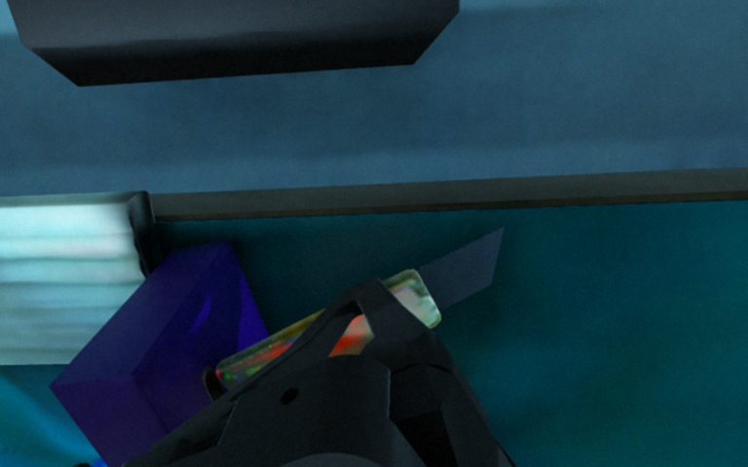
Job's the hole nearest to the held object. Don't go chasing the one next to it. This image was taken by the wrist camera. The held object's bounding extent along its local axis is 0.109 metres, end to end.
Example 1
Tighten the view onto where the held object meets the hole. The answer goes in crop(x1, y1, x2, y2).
crop(140, 127, 480, 467)
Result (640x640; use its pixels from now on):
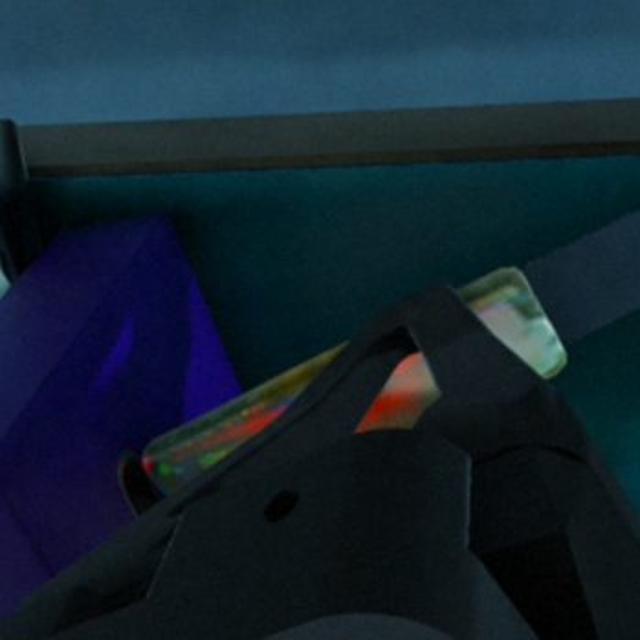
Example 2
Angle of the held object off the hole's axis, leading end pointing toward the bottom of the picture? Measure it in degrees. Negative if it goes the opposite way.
17
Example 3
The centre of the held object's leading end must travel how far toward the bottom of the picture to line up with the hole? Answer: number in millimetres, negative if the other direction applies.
3
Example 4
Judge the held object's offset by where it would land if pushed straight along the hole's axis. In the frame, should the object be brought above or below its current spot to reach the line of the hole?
Below
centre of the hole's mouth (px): (151, 513)
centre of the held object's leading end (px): (175, 494)
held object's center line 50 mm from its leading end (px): (410, 379)
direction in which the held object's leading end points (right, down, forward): [-0.89, 0.46, 0.10]
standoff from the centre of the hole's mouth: 5 mm
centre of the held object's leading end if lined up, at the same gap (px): (176, 510)
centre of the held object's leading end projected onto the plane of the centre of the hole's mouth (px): (150, 498)
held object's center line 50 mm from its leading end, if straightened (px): (434, 461)
